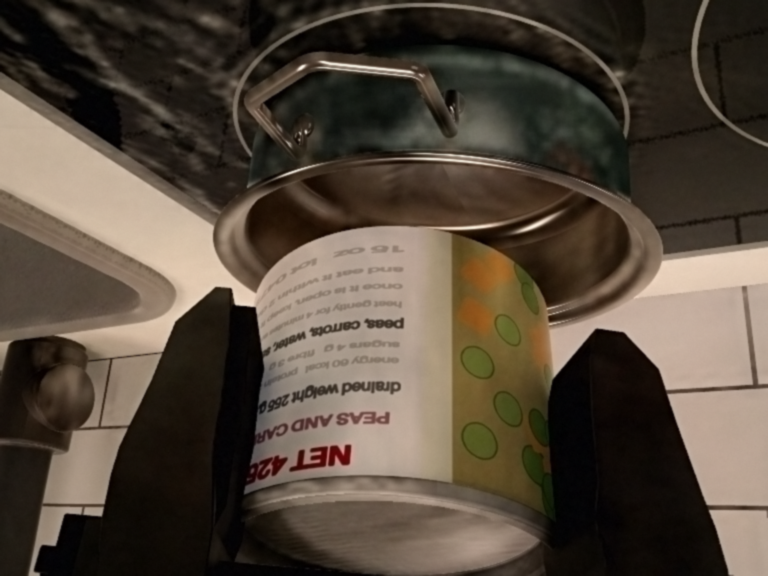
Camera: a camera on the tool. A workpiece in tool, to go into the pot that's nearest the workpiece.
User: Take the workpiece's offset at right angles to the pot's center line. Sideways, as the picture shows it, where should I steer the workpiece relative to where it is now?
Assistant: Further right
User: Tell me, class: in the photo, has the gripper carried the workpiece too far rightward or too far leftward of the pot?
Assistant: It has carried it too far leftward.
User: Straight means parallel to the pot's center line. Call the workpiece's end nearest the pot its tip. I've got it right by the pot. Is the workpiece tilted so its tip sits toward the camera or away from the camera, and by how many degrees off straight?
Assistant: Tip away from the camera, 17°
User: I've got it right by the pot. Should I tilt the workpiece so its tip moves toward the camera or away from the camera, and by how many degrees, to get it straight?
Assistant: Tip toward the camera, 17°
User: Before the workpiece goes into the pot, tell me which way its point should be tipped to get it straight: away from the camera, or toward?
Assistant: Toward
